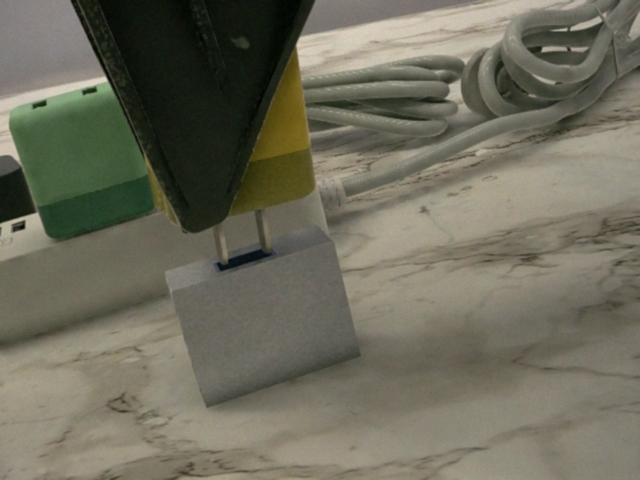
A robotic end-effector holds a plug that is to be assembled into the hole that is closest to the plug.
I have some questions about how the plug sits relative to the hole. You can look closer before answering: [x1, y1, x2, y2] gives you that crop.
[190, 200, 320, 330]
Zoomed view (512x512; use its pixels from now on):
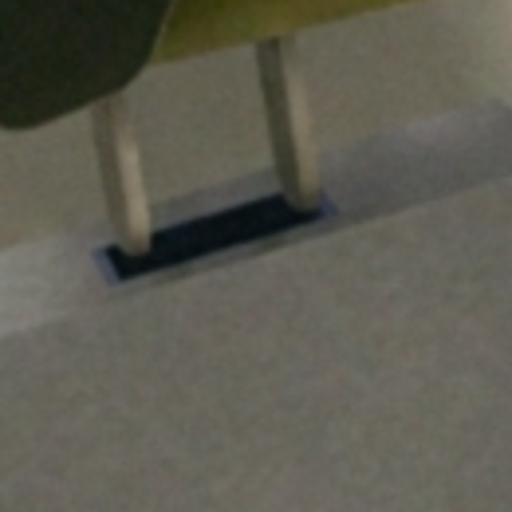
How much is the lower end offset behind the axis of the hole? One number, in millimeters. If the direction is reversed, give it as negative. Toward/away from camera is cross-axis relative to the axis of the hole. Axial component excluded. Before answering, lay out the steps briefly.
Lower end at (218, 227), hole at (214, 232)
Gap along the axis ≈ 1.1 mm
Pushed straight in, it lands at (222, 241)
Its miss has a component of 10.3 px toward the viewer
Scale that way ≈ 4.92 px/mm
Offset = 10.3 / 4.92 = 2.1 mm
Answer: -2.1
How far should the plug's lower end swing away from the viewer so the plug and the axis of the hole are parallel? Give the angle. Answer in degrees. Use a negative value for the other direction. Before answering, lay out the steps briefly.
If it were straight, the plug would be seen about 70° from end-on
It's seen about 71° from end-on
Its rear end leans 71 - 70 = 1° away from the viewer, so its lower end points toward the viewer
Answer: +1
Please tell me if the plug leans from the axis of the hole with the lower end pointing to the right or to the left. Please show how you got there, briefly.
Lower end at (218, 227)
10 mm back along its center line: (195, 94)
If it were straight, that would be at (183, 98)
The difference has a component of 13.1 px to the right
At about 14.28 px/mm, that's 13.1 / 14.28 = 0.9 mm
Its rear end leans asin(0.9 / 10) = 5° that way, so its lower end points to the left
Answer: Left
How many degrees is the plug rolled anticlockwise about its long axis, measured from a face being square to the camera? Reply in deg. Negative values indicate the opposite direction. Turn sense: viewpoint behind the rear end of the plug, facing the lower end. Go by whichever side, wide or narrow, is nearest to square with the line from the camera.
+15
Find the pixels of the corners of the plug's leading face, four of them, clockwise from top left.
(112, 241), (299, 192), (323, 212), (134, 262)
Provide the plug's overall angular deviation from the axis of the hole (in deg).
5
